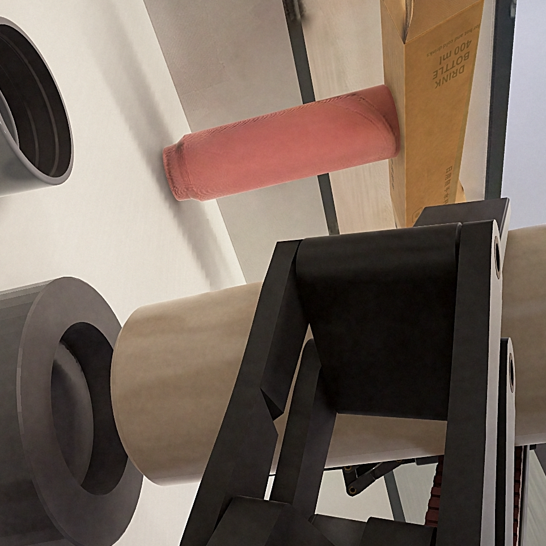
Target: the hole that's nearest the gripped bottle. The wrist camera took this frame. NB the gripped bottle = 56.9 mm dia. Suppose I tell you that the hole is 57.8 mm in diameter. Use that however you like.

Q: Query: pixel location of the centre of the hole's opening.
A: [96, 405]
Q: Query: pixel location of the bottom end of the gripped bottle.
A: [154, 393]
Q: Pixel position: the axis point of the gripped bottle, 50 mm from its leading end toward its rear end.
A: [304, 369]
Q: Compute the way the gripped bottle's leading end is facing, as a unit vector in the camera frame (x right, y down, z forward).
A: [-0.95, 0.19, 0.24]
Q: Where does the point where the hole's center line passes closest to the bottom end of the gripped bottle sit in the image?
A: [161, 392]
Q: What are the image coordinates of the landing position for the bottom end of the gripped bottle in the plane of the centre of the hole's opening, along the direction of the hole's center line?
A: [85, 407]
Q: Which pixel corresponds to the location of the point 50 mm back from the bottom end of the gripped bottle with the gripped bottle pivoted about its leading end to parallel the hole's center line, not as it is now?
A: [306, 363]
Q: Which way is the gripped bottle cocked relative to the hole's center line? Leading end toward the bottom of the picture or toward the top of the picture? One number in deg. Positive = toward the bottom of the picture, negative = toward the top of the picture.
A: -2
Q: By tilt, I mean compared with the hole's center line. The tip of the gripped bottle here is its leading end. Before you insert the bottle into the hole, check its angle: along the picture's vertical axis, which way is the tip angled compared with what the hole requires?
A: Up
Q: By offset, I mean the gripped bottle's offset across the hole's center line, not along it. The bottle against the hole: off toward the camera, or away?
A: toward the camera
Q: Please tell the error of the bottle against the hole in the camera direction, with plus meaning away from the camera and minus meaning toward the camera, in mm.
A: -7.8 mm
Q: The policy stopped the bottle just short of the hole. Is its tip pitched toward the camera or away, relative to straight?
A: Its tip is pitched away from the camera.
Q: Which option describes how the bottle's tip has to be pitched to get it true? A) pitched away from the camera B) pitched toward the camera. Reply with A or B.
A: B
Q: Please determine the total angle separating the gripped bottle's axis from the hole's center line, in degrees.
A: 8 deg
